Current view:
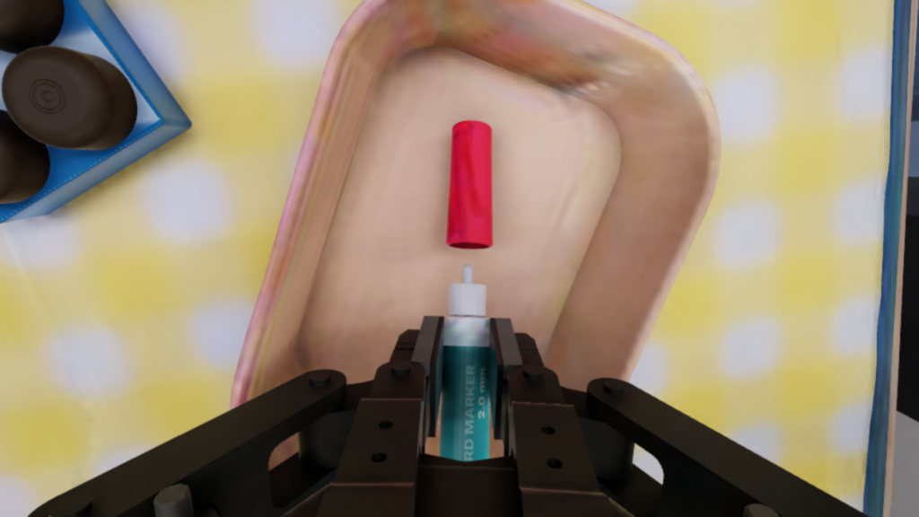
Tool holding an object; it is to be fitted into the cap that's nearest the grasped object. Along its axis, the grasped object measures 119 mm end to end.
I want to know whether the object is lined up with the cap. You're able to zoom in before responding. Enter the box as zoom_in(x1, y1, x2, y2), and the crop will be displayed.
zoom_in(370, 220, 580, 430)
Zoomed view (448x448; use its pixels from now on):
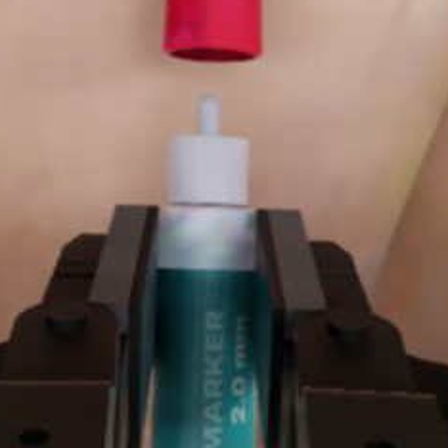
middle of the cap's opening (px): x=212, y=54
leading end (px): x=209, y=94
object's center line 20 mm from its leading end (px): x=207, y=220
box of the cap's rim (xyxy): [170, 48, 254, 61]
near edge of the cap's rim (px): x=212, y=48
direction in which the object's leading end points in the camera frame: [0.02, -0.99, 0.15]
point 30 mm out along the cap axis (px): x=207, y=242
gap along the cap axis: 6.7 mm
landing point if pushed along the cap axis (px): x=210, y=53
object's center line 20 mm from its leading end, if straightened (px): x=206, y=220

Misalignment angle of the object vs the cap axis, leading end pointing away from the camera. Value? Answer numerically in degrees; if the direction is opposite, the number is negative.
1.4
